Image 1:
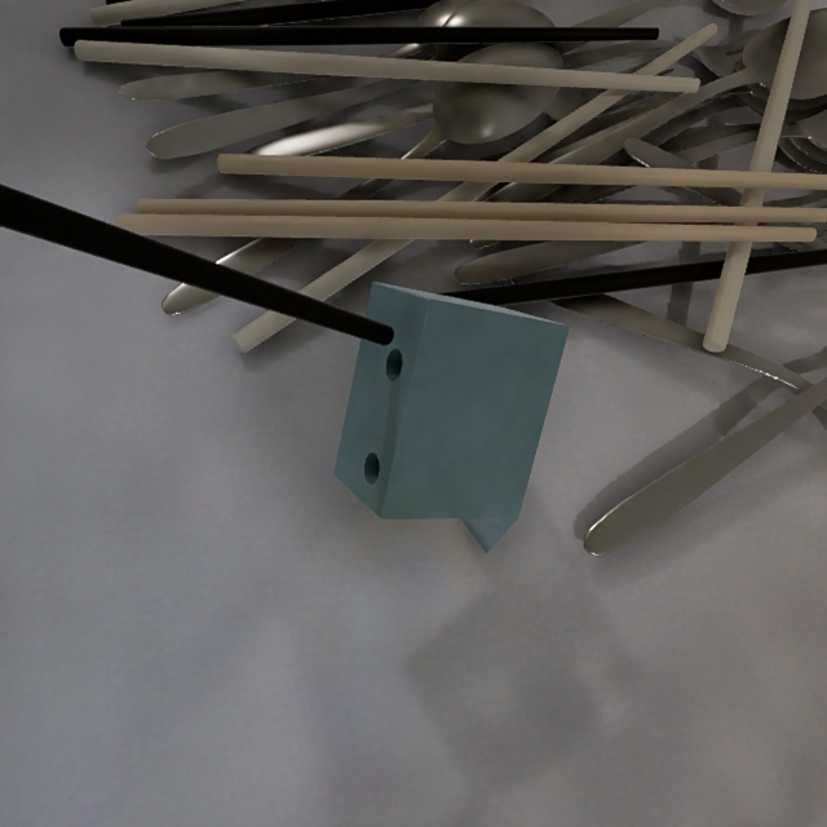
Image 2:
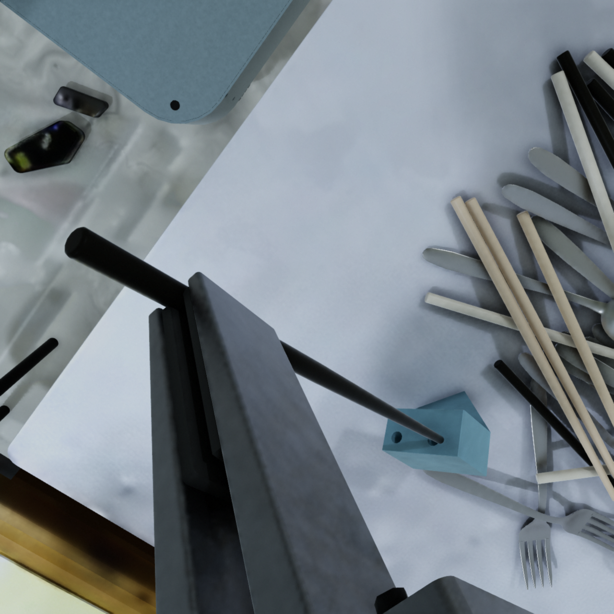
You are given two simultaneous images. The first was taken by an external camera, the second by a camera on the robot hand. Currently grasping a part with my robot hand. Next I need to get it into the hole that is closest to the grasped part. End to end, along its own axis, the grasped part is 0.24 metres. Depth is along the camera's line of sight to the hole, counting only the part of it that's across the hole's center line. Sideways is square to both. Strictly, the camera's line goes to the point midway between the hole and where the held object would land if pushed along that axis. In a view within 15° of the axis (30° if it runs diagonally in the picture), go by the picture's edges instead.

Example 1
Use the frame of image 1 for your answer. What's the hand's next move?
Swing the part's rear end 8° down in the image and 9° away from the camera, pivoting on its leading end. Shift the part 5.9 mm down in the image and 1.7 mm away from the camera. Then slide it straight in.
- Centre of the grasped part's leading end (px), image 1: (389, 336)
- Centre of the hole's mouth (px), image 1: (394, 364)
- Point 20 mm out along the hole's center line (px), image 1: (310, 353)
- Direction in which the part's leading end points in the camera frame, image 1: [0.73, 0.18, 0.66]
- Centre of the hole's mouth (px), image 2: (433, 439)
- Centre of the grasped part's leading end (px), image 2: (440, 439)
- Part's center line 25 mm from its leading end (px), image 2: (425, 431)
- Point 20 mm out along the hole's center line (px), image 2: (416, 428)
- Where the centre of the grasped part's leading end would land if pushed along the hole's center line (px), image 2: (442, 441)
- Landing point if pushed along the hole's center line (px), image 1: (401, 338)
